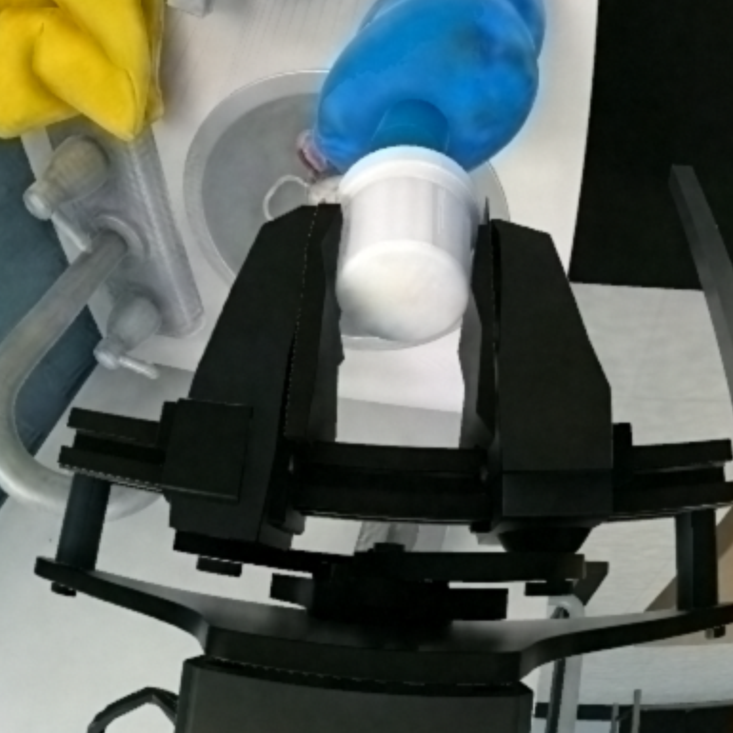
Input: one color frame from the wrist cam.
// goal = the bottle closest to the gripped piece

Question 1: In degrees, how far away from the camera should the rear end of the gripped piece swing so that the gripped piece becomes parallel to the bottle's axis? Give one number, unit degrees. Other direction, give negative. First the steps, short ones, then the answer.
Leading end at (406, 208)
20 mm back along its center line: (403, 282)
If it were straight, that would be at (383, 280)
The difference has a component of 3.9 px towards the camera
At about 4.94 px/mm, that's 3.9 / 4.94 = 0.8 mm
Its rear end leans asin(0.8 / 20) = 2° that way, so its leading end points away from the camera
Final answer: 2
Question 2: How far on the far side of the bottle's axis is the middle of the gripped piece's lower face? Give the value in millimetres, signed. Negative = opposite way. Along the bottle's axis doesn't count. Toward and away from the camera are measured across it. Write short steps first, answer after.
Leading end at (406, 208), bottle at (405, 157)
Gap along the axis ≈ 19.1 mm
Pushed straight on, it lands at (422, 156)
Its miss has a component of 6.5 px towards the camera
Scale that way ≈ 4.24 px/mm
Offset = 6.5 / 4.24 = 1.5 mm
Final answer: -1.5
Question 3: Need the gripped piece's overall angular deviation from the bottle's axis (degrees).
9
